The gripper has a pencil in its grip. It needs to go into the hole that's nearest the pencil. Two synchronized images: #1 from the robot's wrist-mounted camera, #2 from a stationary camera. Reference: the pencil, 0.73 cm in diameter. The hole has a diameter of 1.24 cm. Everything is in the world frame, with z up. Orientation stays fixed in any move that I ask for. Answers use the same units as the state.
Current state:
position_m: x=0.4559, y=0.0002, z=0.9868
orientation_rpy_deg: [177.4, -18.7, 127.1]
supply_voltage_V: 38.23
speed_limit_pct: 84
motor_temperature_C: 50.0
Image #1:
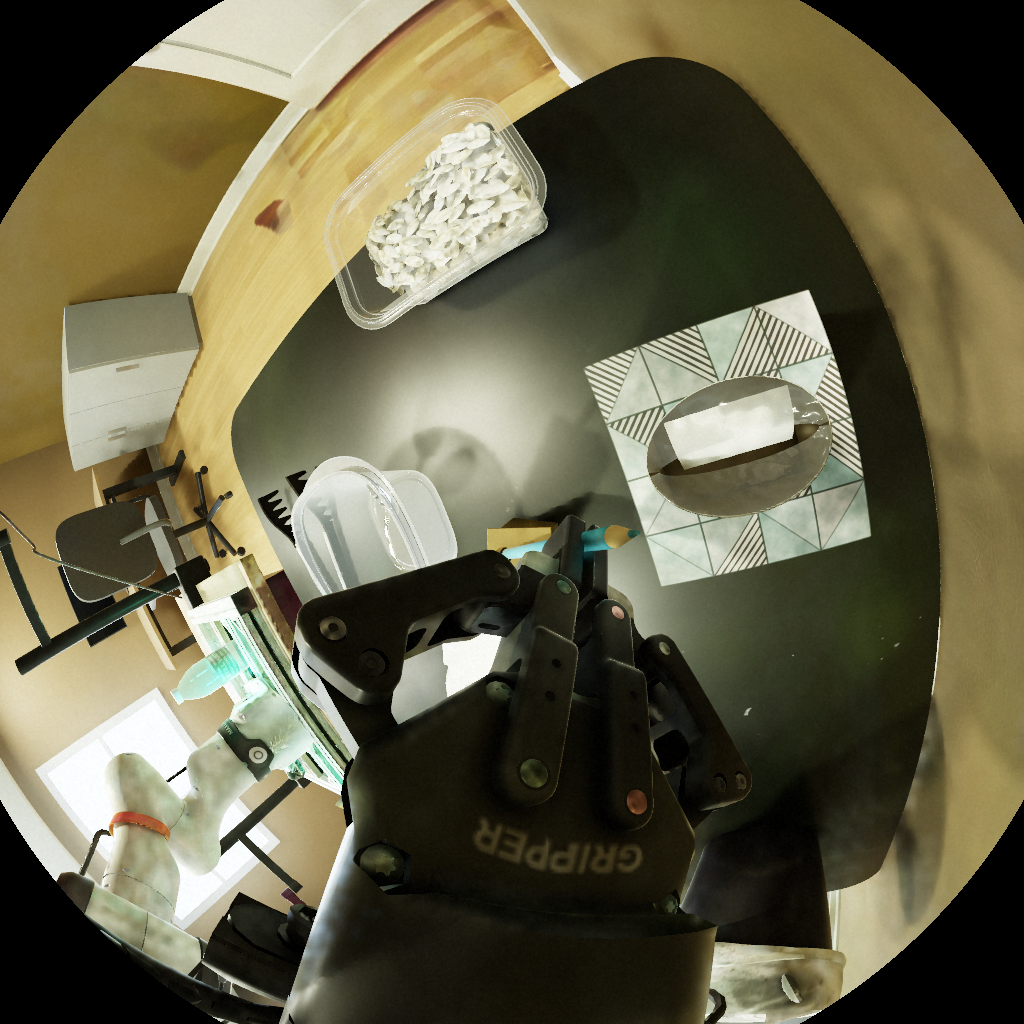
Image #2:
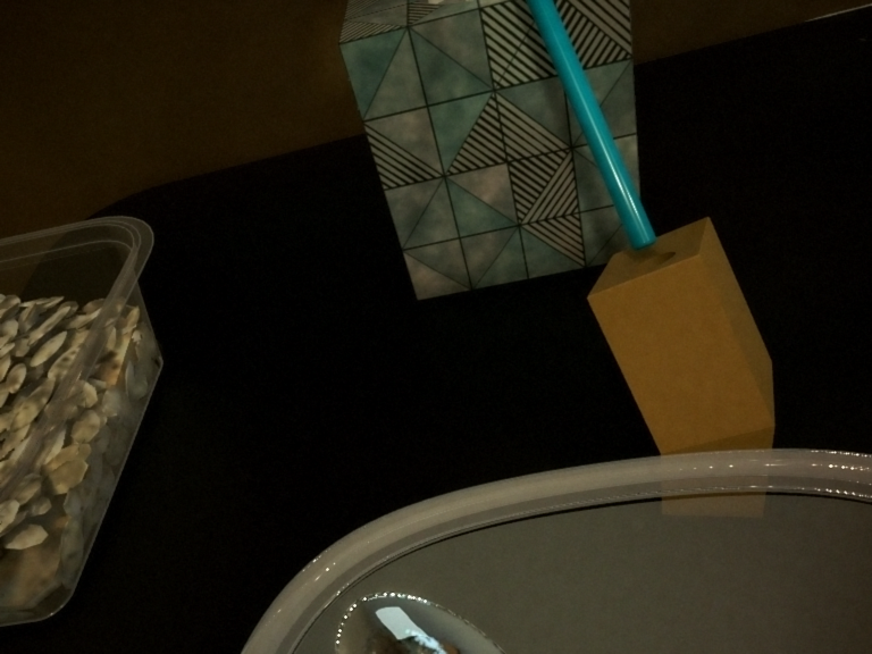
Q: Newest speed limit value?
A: 84%
